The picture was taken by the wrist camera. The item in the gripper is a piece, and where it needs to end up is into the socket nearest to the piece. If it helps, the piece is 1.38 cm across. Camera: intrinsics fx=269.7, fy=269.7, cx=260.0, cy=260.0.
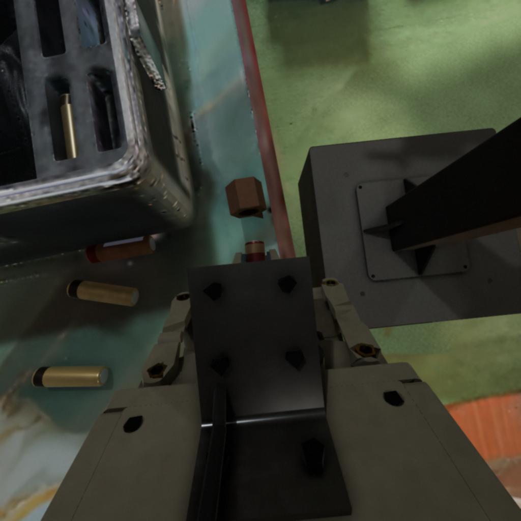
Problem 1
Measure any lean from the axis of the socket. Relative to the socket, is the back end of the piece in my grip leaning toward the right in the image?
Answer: No
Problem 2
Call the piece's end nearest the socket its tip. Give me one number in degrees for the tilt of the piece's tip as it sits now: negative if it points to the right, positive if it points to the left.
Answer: -6°
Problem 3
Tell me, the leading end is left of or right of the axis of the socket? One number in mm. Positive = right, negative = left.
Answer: -0.2
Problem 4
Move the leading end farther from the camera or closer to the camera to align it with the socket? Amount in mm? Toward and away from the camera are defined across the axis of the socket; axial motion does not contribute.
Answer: Can't tell exactly from this view: probably between 5.0 mm closer and 6.0 mm farther. I'd look again from closer, or from another side.
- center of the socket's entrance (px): [248, 212]
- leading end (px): [254, 240]
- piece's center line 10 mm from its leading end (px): [255, 254]
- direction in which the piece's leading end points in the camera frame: [-0.09, -0.99, 0.09]
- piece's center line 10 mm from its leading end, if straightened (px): [256, 254]
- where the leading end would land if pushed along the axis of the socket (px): [248, 213]
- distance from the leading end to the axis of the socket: 3.2 mm
